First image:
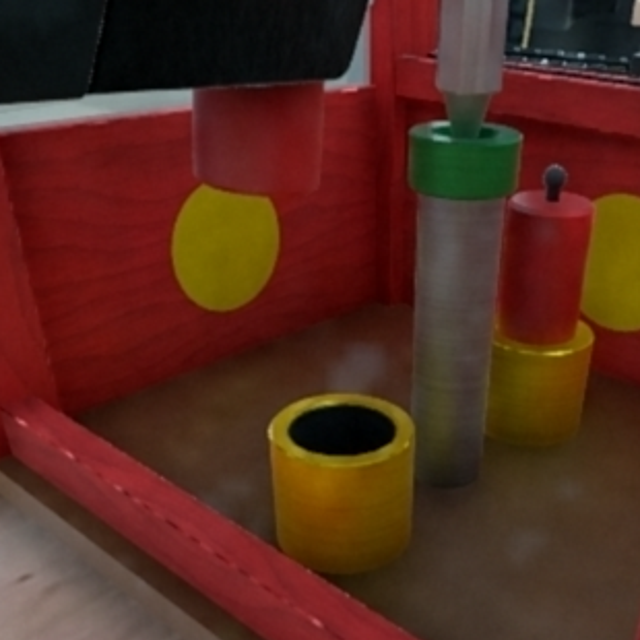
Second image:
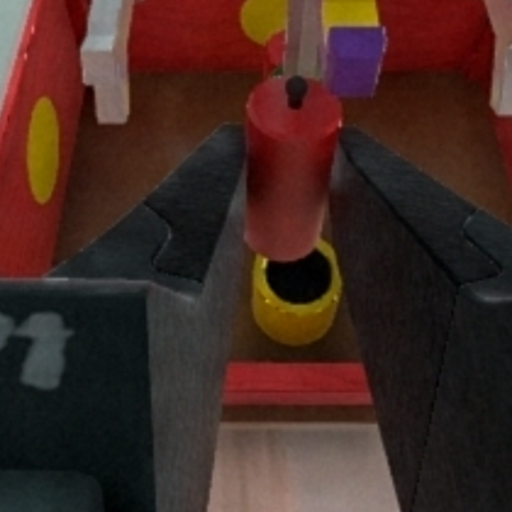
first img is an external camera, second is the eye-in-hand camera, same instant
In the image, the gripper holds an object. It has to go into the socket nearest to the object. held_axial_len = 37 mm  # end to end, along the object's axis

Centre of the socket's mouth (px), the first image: [342, 426]
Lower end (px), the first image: [257, 184]
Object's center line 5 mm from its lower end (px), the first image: [258, 137]
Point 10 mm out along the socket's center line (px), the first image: [340, 360]
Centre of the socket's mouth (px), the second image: [298, 271]
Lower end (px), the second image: [280, 229]
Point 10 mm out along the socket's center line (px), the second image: [301, 250]
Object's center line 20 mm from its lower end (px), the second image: [289, 157]
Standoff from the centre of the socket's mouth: 32 mm
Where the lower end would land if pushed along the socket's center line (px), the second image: [274, 302]
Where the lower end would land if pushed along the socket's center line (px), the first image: [275, 432]

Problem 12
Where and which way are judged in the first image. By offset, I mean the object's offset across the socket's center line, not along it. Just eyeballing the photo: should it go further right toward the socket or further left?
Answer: It should go further right.

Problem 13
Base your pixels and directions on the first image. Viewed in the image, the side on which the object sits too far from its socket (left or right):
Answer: Left

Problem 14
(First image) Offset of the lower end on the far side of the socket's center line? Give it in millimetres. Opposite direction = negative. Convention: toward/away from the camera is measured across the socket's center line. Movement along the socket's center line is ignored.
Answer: -1

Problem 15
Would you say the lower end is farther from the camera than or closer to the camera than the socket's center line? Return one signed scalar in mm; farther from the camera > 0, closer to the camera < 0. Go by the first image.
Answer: -1
